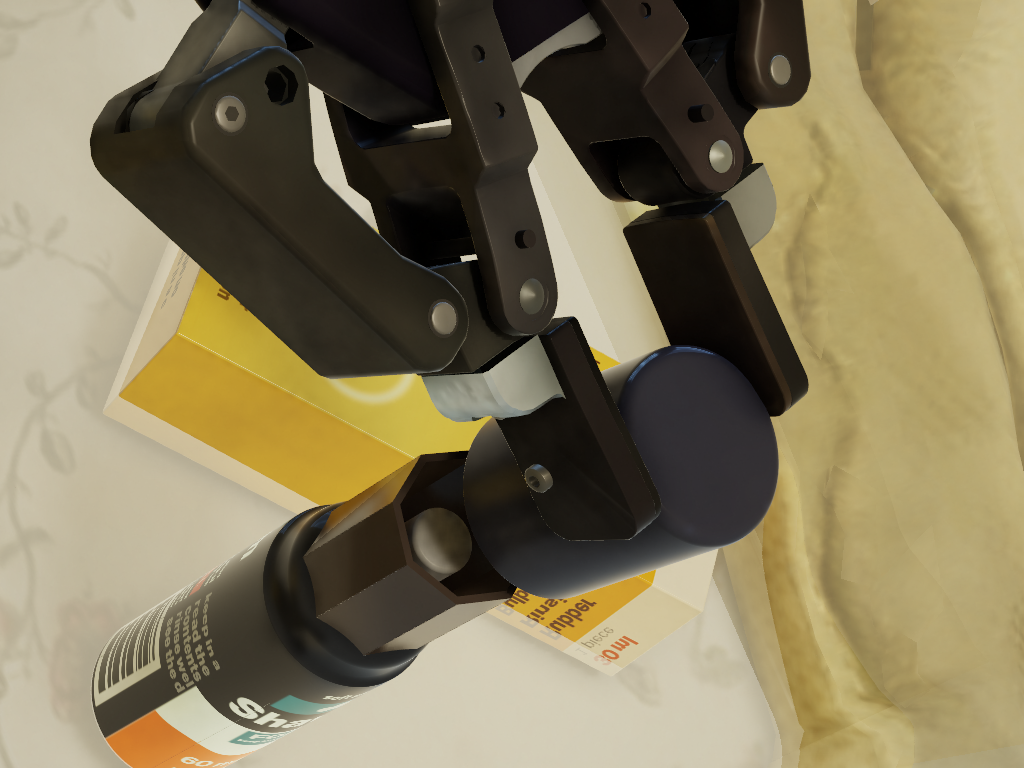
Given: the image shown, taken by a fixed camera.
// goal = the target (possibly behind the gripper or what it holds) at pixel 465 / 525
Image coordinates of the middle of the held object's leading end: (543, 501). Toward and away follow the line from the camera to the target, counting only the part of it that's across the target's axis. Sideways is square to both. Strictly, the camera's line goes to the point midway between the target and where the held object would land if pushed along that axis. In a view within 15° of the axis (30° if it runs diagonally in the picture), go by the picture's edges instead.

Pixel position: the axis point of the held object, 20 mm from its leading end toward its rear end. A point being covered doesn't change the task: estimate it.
(615, 475)

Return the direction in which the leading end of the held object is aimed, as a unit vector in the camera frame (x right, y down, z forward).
[-0.59, 0.24, 0.77]

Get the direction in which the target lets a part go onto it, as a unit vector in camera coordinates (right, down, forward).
[-0.51, 0.32, 0.80]

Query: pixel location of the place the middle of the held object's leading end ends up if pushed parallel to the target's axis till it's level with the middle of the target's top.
(528, 509)

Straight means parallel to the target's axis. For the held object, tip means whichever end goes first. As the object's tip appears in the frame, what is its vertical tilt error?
Tip tilted up

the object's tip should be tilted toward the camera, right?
no

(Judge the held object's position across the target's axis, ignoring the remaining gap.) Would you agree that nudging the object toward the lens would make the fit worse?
No

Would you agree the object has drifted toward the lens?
No
